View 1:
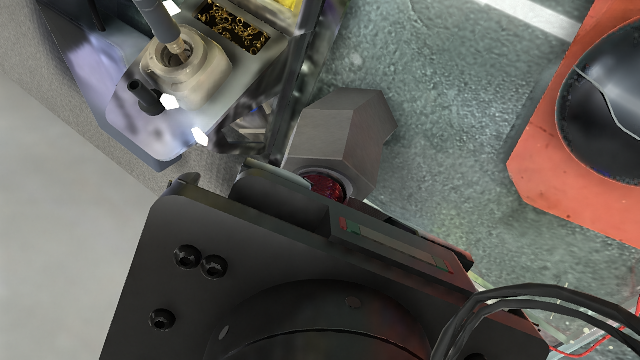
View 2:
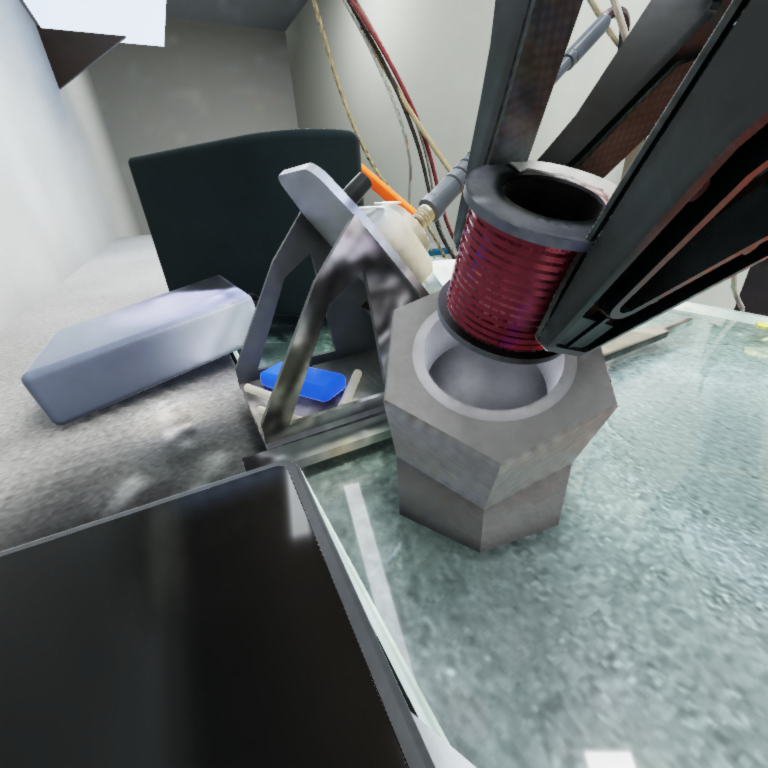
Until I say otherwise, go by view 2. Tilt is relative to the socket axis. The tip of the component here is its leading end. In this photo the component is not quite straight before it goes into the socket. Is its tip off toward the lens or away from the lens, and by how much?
Toward the lens, 10°
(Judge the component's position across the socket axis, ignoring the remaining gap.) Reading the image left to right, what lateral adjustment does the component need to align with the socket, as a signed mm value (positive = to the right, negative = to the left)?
-1.1 mm
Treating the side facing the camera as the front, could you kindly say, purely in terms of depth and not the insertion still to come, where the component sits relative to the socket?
Behind it
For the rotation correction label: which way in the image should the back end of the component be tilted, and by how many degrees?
Left, 9°
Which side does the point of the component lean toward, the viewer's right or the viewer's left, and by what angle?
The viewer's left, 9°
